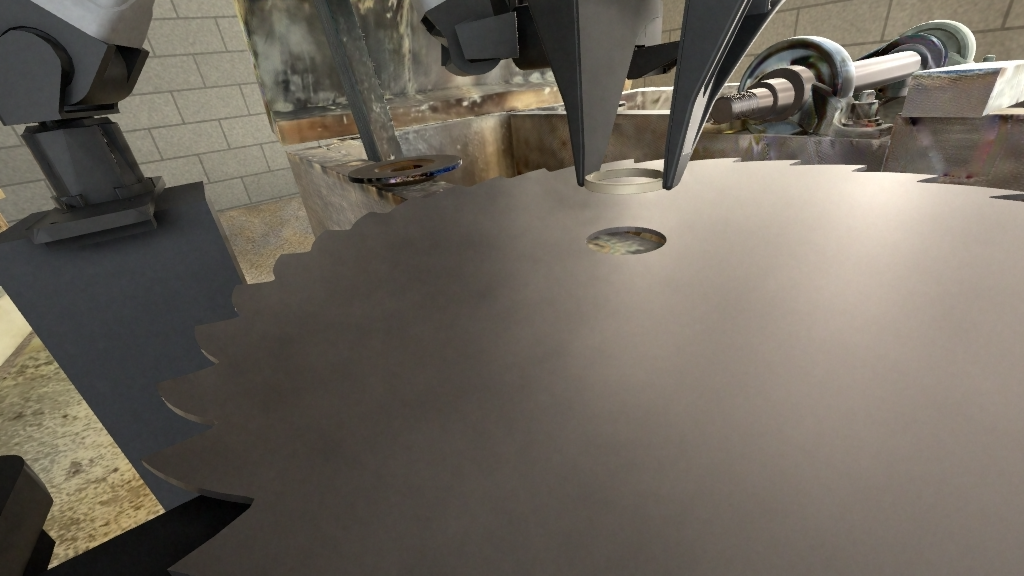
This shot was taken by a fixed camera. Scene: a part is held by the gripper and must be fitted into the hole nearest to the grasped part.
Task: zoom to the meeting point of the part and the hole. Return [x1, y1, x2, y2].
[560, 140, 710, 290]
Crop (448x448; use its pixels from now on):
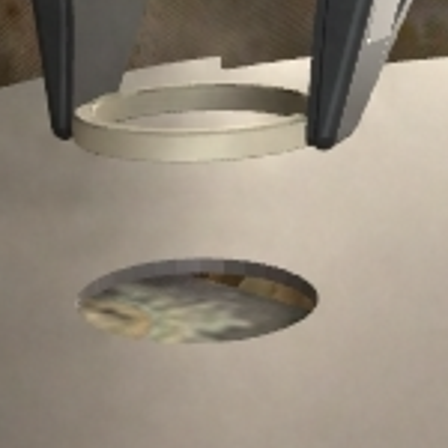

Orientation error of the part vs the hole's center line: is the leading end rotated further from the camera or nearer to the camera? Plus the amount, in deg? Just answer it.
nearer, 2 degrees

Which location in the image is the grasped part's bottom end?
(198,132)

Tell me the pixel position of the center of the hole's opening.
(194,297)

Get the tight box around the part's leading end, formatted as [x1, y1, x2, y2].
[72, 107, 328, 162]

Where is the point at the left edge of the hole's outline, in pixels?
(75,300)

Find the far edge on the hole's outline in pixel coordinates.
(194,258)

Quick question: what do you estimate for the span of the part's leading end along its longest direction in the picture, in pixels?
256 px

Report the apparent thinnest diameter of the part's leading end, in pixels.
55 px

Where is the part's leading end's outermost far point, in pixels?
(198,107)

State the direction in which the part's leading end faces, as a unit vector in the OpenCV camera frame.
[0.09, 0.90, 0.42]

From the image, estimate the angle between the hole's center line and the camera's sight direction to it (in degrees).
69 degrees

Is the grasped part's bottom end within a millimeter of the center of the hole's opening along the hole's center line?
no

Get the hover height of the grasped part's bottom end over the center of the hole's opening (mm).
21.5 mm

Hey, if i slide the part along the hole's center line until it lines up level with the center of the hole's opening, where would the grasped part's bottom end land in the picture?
(196,297)

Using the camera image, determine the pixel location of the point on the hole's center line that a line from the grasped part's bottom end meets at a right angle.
(196,133)
